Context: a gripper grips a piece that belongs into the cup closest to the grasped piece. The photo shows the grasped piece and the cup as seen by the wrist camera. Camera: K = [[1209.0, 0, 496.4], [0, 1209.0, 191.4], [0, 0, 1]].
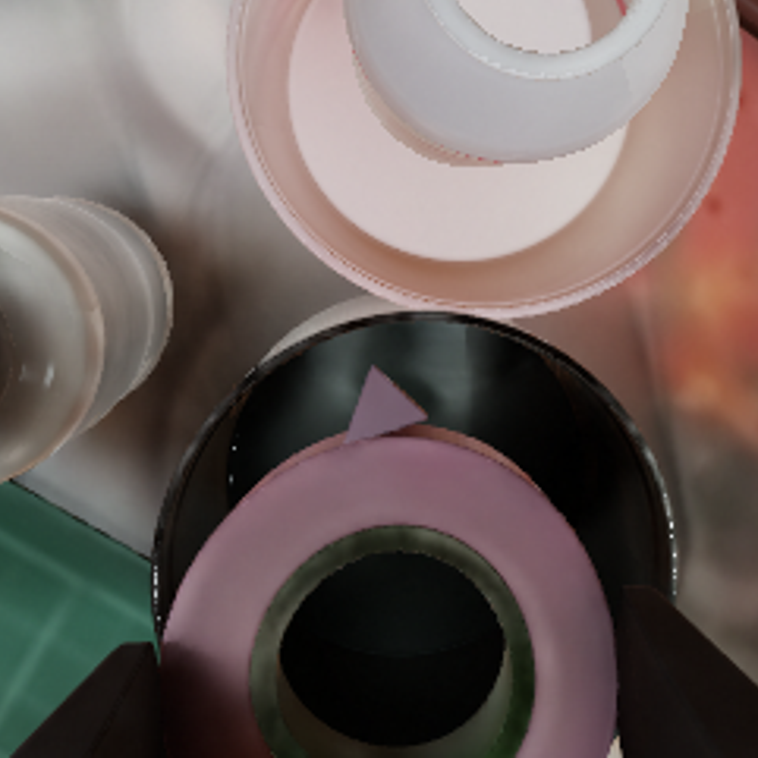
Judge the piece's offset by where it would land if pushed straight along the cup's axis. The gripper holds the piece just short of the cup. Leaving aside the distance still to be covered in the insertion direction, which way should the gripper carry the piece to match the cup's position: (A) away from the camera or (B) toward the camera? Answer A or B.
A
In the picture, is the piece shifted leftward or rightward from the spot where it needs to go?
It's shifted leftward.
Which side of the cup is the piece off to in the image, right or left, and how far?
Left, 3.7 mm
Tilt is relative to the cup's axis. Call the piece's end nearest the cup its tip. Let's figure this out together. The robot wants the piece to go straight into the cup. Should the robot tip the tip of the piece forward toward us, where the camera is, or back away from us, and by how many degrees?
Forward toward us, 10 degrees.
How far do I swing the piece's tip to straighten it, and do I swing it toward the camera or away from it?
10°, toward the camera
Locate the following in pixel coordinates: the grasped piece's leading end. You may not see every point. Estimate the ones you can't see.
(392, 627)
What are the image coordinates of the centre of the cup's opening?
(420, 575)
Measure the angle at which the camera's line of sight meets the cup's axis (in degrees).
18 deg
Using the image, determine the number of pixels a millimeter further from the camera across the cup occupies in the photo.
8.1
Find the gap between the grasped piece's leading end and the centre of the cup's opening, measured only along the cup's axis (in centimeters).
2.12 cm
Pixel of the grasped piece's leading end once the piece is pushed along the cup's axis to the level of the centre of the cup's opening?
(389, 565)
